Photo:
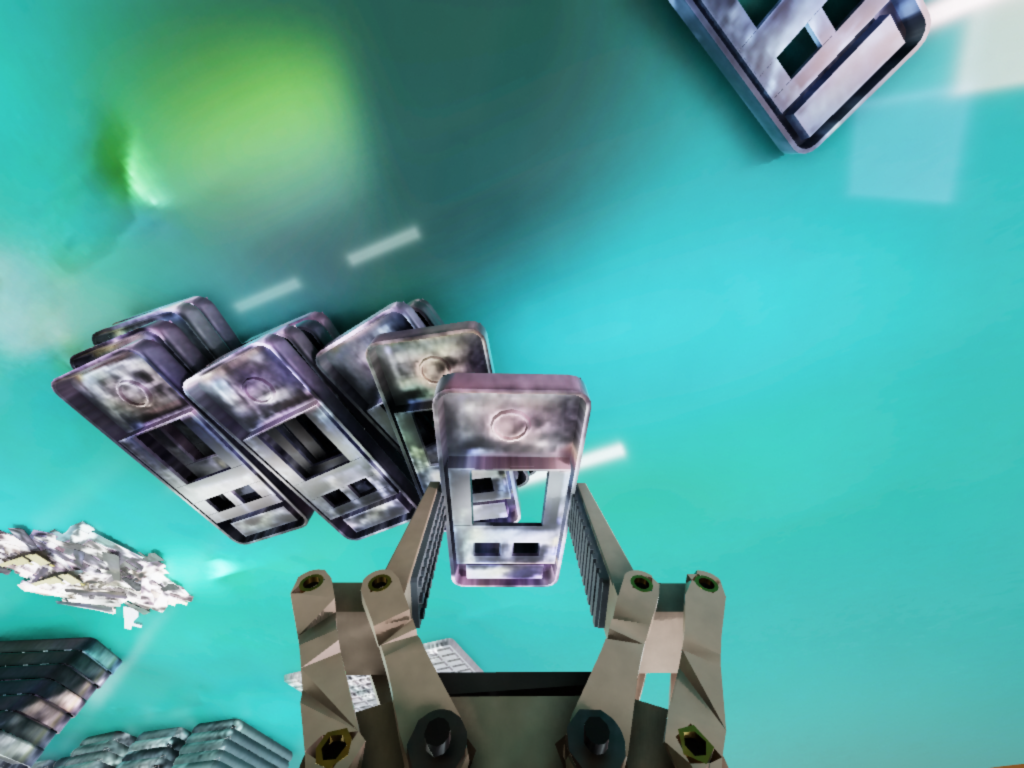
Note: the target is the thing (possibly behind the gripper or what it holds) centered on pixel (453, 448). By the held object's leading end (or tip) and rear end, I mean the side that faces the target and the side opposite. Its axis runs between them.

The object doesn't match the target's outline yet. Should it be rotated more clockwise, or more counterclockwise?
It should be rotated more counterclockwise.
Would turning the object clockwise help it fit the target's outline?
No.
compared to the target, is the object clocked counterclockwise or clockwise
clockwise
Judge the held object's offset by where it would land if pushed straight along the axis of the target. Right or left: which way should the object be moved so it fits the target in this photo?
left
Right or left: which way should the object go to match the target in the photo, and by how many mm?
Left, 28.4 mm
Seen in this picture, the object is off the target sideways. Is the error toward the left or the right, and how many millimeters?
Toward the right, 28.4 mm
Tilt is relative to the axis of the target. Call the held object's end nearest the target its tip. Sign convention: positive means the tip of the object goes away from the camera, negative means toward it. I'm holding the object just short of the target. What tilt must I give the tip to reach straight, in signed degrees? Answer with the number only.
4.1
